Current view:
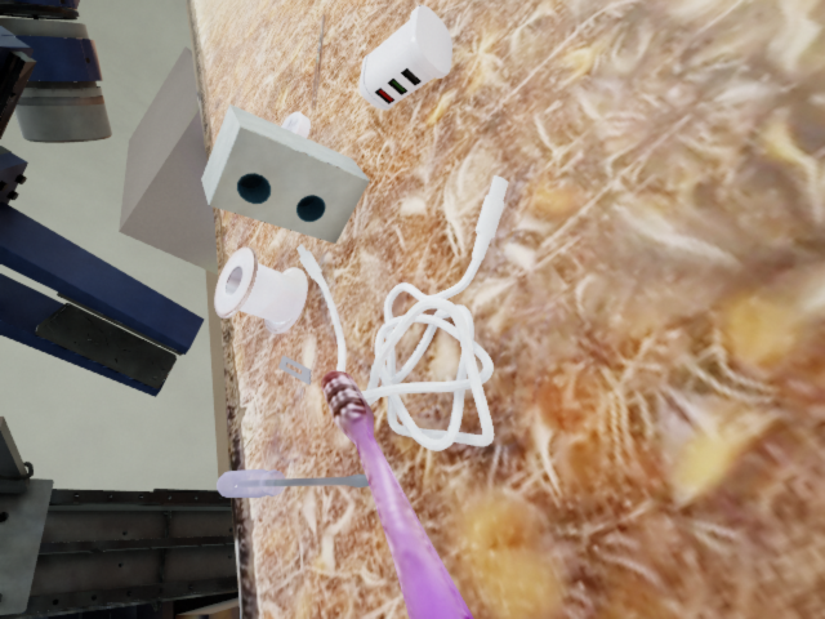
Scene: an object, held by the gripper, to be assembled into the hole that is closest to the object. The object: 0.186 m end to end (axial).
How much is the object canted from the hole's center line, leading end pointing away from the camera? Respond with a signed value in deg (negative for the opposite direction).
14.0
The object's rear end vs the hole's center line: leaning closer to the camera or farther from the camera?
closer
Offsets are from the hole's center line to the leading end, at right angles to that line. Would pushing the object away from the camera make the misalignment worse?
Yes
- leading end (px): (335, 377)
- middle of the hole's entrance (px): (254, 189)
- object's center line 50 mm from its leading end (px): (375, 468)
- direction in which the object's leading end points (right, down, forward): [-0.38, -0.43, 0.82]
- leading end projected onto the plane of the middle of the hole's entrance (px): (256, 194)
